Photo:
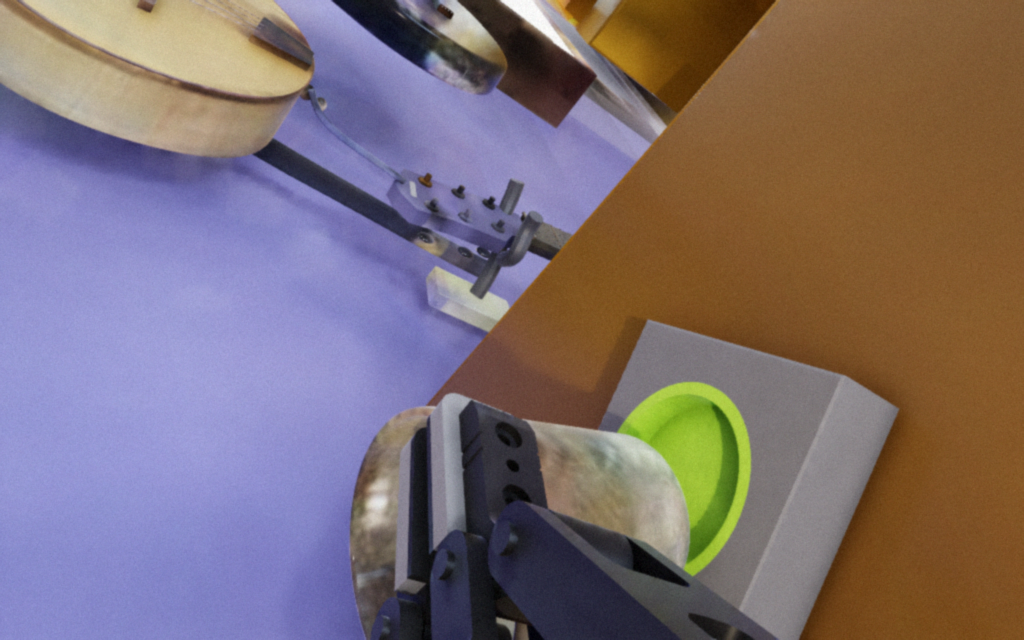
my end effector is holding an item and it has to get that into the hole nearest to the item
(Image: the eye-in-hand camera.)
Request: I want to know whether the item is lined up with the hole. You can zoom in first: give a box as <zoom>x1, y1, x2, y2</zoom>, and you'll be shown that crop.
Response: <zoom>410, 210, 840, 640</zoom>
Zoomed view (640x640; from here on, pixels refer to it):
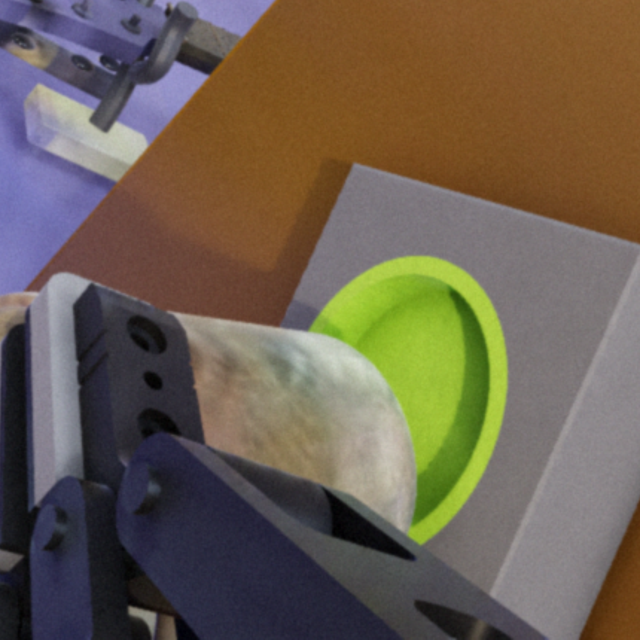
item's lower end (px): (321, 460)
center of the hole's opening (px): (381, 402)
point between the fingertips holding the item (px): (81, 366)
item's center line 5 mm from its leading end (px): (305, 464)
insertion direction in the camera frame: [0.78, 0.38, 0.50]
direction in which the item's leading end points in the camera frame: [0.75, 0.01, 0.66]
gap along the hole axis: 15.4 mm
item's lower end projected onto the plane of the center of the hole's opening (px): (371, 478)

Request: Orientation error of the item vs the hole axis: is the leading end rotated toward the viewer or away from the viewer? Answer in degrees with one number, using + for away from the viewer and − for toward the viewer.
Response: +10

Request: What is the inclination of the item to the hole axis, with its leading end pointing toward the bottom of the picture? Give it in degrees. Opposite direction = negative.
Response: -21

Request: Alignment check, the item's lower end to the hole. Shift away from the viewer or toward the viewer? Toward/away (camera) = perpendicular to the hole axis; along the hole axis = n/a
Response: away
